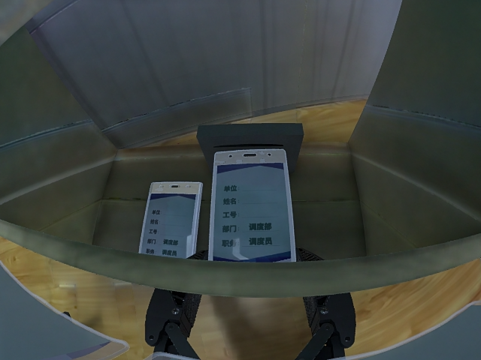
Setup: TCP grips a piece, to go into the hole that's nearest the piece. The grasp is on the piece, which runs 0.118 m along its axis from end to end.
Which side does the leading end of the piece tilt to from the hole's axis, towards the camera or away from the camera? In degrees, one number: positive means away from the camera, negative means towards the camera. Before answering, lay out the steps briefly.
If it were straight, the piece would be seen about 55° from end-on
It's seen about 54° from end-on
Its rear end leans 55 - 54 = 1° towards the camera, so its leading end points away from the camera
So: +1
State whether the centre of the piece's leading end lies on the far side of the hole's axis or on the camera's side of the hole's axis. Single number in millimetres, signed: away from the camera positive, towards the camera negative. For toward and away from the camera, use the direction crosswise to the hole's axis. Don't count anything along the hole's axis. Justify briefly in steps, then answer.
Leading end at (249, 150), hole at (247, 145)
Gap along the axis ≈ 6.4 mm
Pushed straight in, it lands at (249, 145)
Its miss has a component of 0.2 px towards the camera
Scale that way ≈ 0.55 px/mm
Offset = 0.2 / 0.55 = 0.4 mm
So: -0.4
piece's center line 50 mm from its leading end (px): (250, 194)
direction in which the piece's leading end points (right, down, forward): [0.00, -0.89, 0.46]
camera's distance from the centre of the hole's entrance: 22.9 cm
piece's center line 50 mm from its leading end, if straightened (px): (249, 194)
